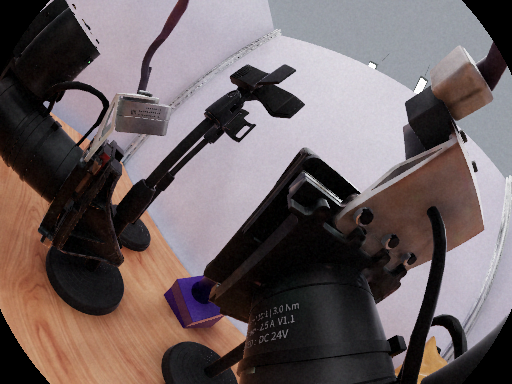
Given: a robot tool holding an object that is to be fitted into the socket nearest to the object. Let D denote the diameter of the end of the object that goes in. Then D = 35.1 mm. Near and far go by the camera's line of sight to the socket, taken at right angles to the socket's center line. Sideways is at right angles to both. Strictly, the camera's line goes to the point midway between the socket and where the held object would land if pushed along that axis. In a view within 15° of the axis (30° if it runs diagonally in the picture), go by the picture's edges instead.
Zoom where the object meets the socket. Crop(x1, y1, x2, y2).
crop(140, 240, 240, 340)
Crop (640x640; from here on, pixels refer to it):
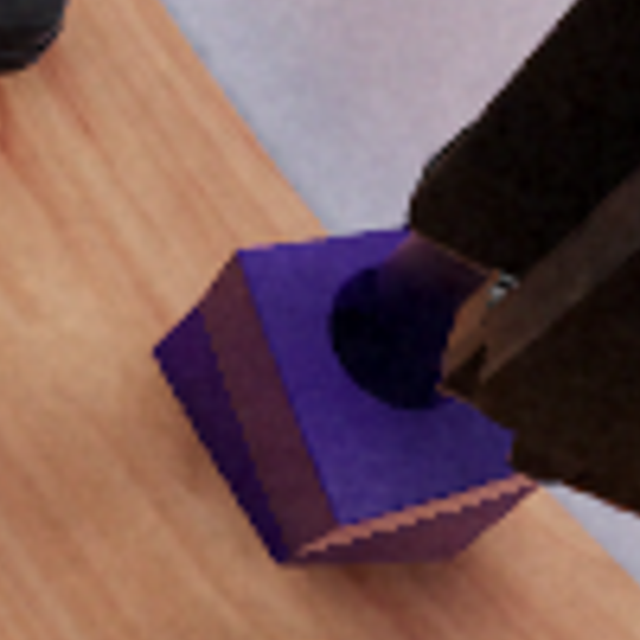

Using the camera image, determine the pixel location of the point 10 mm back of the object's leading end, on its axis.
(457, 293)

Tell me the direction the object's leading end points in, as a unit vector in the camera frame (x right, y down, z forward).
[-0.54, 0.64, 0.56]

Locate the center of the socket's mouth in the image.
(404, 336)

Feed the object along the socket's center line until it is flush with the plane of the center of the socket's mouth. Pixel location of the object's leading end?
(428, 317)

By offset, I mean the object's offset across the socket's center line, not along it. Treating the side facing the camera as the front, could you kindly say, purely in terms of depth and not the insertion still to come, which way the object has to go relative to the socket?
Toward the front

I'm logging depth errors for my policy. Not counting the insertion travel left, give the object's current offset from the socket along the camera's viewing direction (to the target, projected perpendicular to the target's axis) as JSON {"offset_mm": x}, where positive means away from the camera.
{"offset_mm": 9.0}

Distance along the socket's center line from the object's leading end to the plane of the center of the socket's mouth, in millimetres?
Unclear at this size: probably 0 to 24 mm. A closer look would help.

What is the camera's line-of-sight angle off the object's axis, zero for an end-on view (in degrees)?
27

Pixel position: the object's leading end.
(442, 304)
